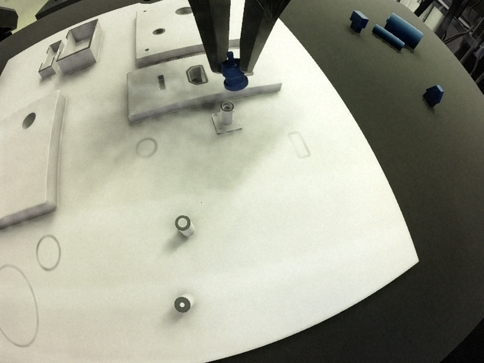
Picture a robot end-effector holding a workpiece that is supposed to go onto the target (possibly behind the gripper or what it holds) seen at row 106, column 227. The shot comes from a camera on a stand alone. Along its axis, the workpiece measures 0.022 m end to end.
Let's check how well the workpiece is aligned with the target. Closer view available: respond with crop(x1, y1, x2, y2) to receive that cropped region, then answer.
crop(180, 40, 280, 140)
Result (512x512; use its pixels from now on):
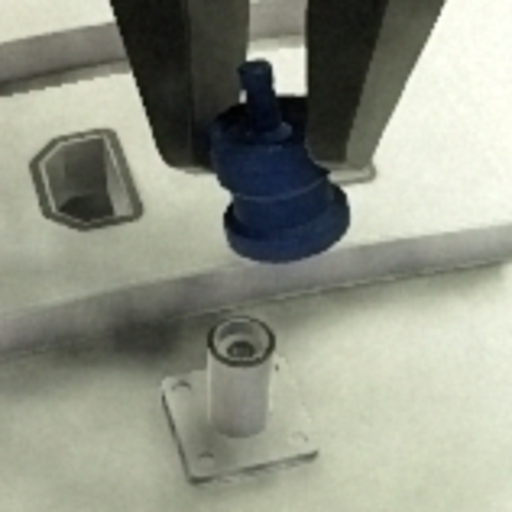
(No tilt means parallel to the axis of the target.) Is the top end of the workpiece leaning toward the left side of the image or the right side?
Left side
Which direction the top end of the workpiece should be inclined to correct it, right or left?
It should be inclined to the right.
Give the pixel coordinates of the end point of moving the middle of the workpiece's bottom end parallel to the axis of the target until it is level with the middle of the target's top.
x=282, y=315
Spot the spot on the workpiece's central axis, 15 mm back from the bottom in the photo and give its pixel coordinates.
x=265, y=119
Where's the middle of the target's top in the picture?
x=241, y=339
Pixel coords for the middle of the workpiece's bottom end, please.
x=289, y=229
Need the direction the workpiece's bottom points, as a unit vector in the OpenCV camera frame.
[0.15, 0.53, 0.83]
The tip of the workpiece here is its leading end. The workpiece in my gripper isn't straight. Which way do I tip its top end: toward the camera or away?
Toward the camera.
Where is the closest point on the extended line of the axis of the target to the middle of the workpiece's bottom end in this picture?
x=244, y=253
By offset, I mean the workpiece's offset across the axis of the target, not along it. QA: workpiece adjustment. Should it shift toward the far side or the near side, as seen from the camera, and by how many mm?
Near side, 4 mm
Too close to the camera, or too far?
Too far.
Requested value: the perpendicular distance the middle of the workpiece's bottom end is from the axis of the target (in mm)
7
